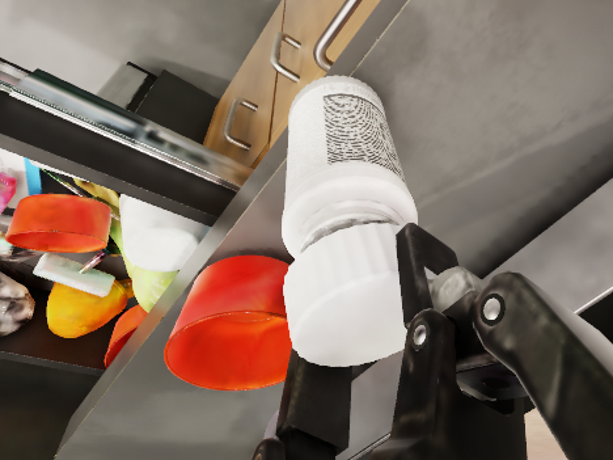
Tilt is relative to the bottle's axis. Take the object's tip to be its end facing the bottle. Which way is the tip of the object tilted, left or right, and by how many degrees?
Left, 7 degrees
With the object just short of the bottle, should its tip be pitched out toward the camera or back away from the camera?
Back away from the camera
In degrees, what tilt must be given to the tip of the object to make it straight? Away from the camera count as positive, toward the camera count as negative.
+3°
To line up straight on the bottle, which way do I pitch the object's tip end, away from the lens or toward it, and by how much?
Away from the lens, 3°
